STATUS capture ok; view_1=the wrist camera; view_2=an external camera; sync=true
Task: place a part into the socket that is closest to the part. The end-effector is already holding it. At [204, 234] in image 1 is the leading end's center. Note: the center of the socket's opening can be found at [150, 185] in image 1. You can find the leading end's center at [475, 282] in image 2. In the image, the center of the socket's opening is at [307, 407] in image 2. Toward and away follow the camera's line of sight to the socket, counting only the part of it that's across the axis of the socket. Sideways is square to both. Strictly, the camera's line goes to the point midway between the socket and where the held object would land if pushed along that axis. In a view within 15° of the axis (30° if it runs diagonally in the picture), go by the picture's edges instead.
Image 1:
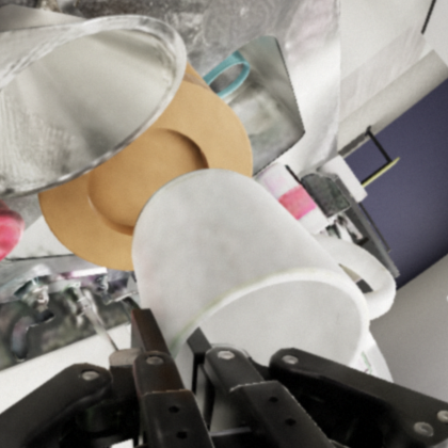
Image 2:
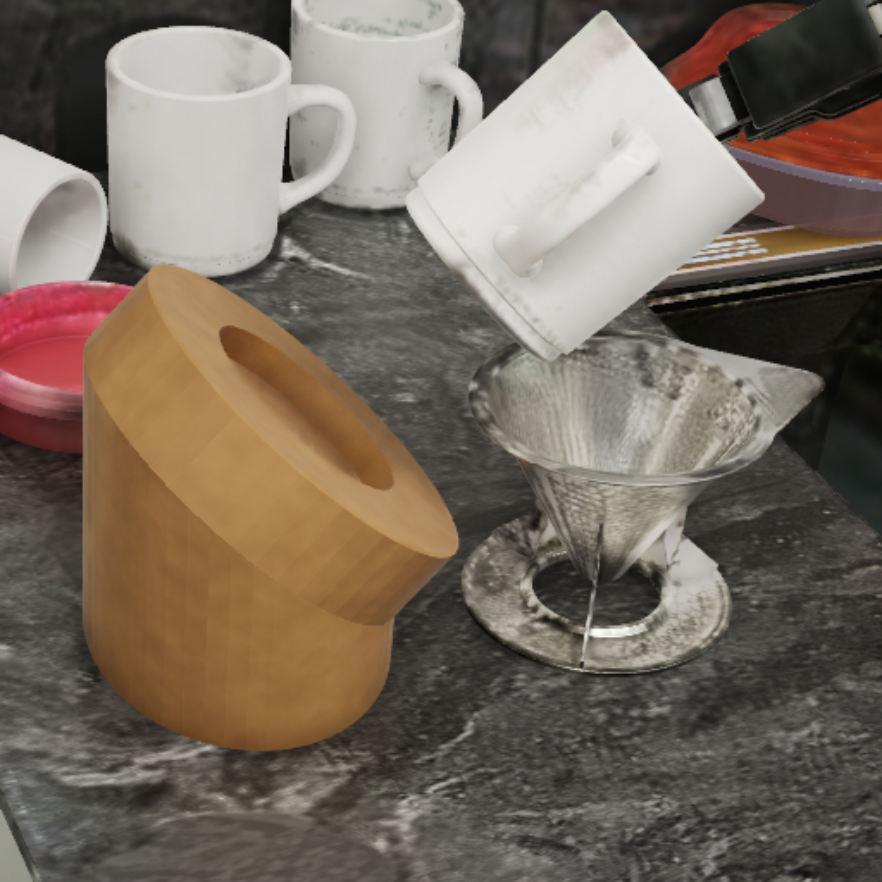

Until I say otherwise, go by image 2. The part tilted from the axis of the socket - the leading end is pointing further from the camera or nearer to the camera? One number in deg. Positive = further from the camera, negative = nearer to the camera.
-2
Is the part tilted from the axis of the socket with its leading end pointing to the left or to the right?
left
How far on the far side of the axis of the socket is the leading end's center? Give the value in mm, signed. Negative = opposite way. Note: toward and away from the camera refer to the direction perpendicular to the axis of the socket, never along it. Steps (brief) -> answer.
Image 2: leading end at [475, 282], socket at [307, 407]
Image 1: leading end at [204, 234], socket at [150, 185]
Let g be the gap along the axis, d the offset away from image 2's camera, and s the offset to the right in image 2
s ≈ 12.1 mm
In image 2 it looks 68.0 mm out along the axis: 0.97 g + 0.23 d = 68.0
In image 1 it looks 14.8 mm across the axis (right is positive): -0.95 d + 0.31 s = 14.8
Solving: g = 72.9 mm, d = -11.6 mm
Answer: -11.6
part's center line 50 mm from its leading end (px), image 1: [235, 297]
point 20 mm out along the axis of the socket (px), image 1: [157, 202]
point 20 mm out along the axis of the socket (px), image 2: [347, 365]
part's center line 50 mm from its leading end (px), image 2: [590, 182]
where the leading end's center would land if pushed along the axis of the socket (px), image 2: [328, 437]
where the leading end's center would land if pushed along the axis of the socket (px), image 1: [167, 166]
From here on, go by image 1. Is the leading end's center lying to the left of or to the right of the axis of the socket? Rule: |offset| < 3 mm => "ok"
right
